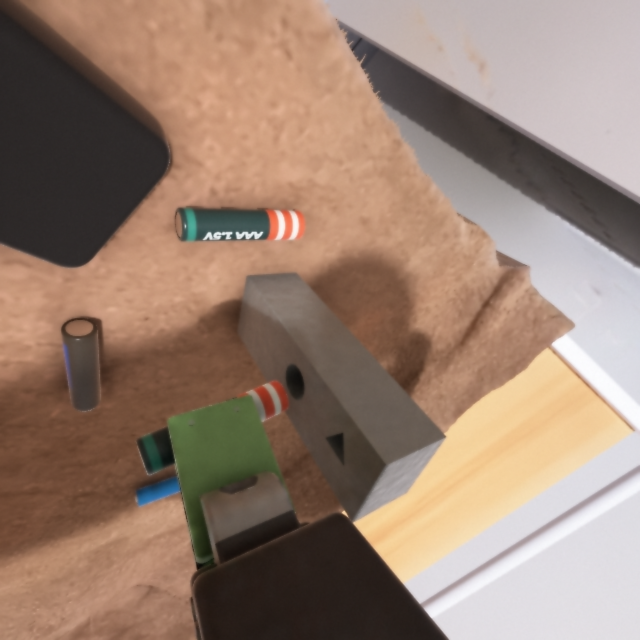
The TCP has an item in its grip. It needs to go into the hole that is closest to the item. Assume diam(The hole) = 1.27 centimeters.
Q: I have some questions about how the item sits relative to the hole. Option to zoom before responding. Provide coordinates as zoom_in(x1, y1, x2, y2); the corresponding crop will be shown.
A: zoom_in(230, 340, 330, 440)
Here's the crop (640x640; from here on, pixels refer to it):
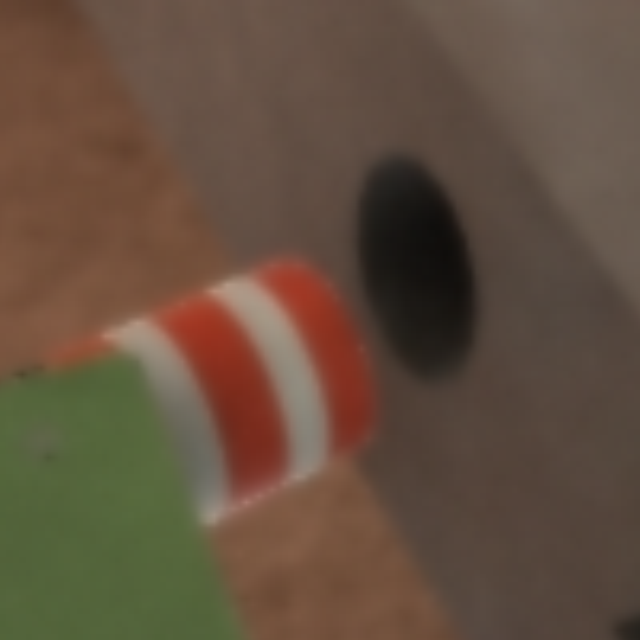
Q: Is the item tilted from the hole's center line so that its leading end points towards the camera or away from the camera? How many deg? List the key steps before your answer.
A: If it were straight, the item would be seen about 64° from end-on
It's seen about 68° from end-on
Its rear end leans 68 - 64 = 4° away from the camera, so its leading end points towards the camera
=> 4° towards
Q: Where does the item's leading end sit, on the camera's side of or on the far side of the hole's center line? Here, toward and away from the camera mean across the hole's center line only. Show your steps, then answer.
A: Leading end at (345, 343), hole at (414, 269)
Gap along the axis ≈ 6.7 mm
Pushed straight in, it lands at (456, 313)
Its miss has a component of 30.6 px towards the camera
Scale that way ≈ 8.91 px/mm
Offset = 30.6 / 8.91 = 3.4 mm
=> camera's side
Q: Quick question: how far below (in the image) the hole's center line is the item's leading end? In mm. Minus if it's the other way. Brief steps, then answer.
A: Leading end at (345, 343), hole at (414, 269)
Gap along the axis ≈ 6.7 mm
Pushed straight in, it lands at (456, 313)
Its miss has a component of 53.6 px down in the image
Scale that way ≈ 18.88 px/mm
Offset = 53.6 / 18.88 = 2.8 mm
=> 2.8
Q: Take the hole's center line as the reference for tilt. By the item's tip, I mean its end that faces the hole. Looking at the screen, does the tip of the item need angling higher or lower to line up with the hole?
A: Lower
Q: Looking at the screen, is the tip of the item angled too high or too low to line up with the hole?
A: Too high
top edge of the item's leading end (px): (308, 250)
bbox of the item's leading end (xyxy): [294, 249, 398, 436]
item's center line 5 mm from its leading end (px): (259, 381)
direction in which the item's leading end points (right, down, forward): [0.81, -0.28, 0.52]
